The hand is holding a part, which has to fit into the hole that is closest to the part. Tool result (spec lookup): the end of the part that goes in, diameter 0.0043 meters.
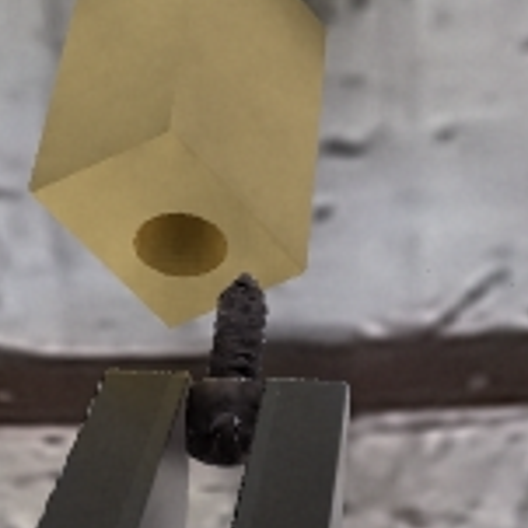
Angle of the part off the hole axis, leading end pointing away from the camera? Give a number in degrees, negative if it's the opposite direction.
0
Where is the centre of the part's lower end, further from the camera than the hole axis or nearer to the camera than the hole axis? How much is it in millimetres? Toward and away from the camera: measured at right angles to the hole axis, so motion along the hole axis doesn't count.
2 mm nearer
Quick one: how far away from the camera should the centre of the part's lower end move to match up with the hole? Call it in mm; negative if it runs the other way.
+2
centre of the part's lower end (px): [244, 277]
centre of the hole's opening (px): [180, 245]
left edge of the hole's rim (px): [132, 240]
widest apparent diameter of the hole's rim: 94 px
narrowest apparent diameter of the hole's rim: 63 px
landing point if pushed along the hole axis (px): [249, 236]
